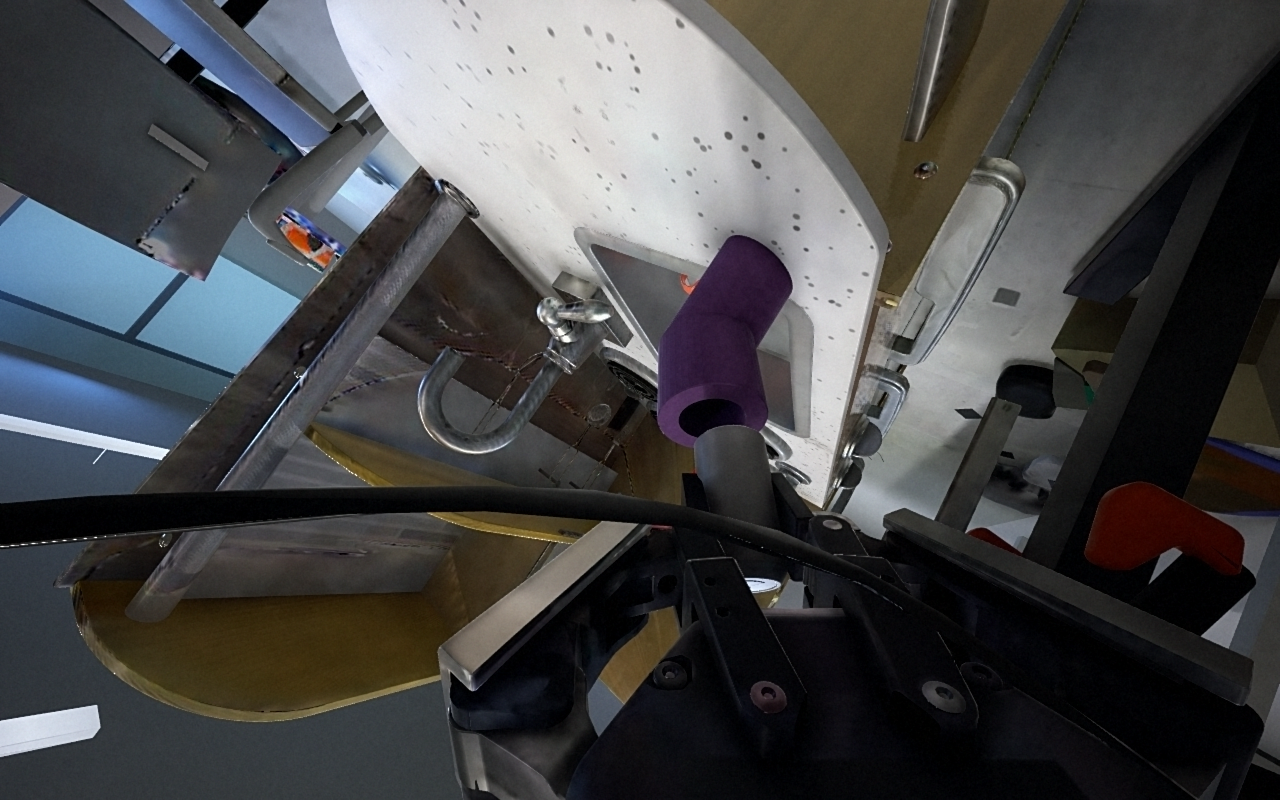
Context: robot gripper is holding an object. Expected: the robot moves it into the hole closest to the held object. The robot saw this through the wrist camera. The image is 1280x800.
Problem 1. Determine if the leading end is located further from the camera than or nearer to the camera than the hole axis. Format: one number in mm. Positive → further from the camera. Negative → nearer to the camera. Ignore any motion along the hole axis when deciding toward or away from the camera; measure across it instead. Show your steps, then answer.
Leading end at [728, 440], hole at [712, 420]
Gap along the axis ≈ 13.4 mm
Pushed straight in, it lands at [725, 414]
Its miss has a component of 4.8 px nearer to the camera
Scale that way ≈ 1.42 px/mm
Offset = 4.8 / 1.42 = 3.4 mm
Answer: -3.4
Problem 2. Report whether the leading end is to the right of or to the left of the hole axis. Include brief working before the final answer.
Leading end at [728, 440], hole at [712, 420]
Gap along the axis ≈ 13.4 mm
Pushed straight in, it lands at [725, 414]
Its miss has a component of 13.8 px to the right
Scale that way ≈ 2.4 px/mm
Offset = 13.8 / 2.4 = 5.8 mm
Answer: Right
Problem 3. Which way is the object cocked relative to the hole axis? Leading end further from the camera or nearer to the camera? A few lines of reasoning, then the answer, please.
Leading end at [728, 440]
50 mm back along its center line: [744, 572]
If it were straight, that would be at [743, 568]
The difference has a component of 3.5 px further from the camera
At about 1.0 px/mm, that's 3.5 / 1.0 = 3.5 mm
Its back end leans asin(3.5 / 50) = 4° that way, so its leading end points nearer to the camera
Answer: Nearer
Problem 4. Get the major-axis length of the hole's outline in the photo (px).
68
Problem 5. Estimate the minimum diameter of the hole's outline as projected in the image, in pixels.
40
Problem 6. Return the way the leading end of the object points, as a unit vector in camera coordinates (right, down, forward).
[0.01, -0.81, 0.58]
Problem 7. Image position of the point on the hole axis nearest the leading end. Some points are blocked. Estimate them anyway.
[714, 446]
